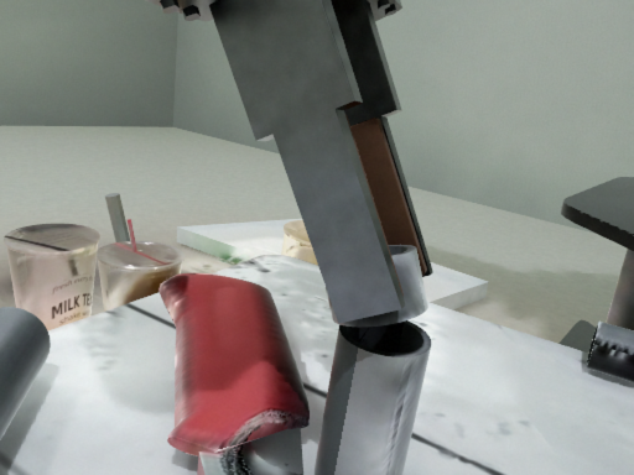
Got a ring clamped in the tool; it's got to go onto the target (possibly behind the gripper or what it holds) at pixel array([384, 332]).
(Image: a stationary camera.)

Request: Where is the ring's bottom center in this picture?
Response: x=381, y=314
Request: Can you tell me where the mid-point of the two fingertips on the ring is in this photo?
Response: x=389, y=291
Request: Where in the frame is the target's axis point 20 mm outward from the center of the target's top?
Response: x=396, y=262
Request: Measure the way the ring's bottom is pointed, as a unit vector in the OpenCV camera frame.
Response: [0.18, 0.98, 0.08]
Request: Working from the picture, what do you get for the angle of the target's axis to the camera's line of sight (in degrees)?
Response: 65.0
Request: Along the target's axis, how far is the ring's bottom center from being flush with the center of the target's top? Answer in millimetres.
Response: 4.6 mm
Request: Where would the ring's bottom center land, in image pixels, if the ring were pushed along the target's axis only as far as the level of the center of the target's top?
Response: x=378, y=330
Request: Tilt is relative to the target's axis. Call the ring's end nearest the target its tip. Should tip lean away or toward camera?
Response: away
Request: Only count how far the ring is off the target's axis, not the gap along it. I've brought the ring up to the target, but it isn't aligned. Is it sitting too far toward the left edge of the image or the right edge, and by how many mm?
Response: The left edge, 1.8 mm
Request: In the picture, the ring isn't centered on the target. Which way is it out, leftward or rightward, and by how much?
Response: Leftward, 1.8 mm
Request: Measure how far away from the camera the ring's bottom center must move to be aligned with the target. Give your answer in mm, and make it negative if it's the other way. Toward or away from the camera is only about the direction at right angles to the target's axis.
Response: -0.9
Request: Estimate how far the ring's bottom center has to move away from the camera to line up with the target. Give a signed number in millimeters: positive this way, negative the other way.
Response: -0.9
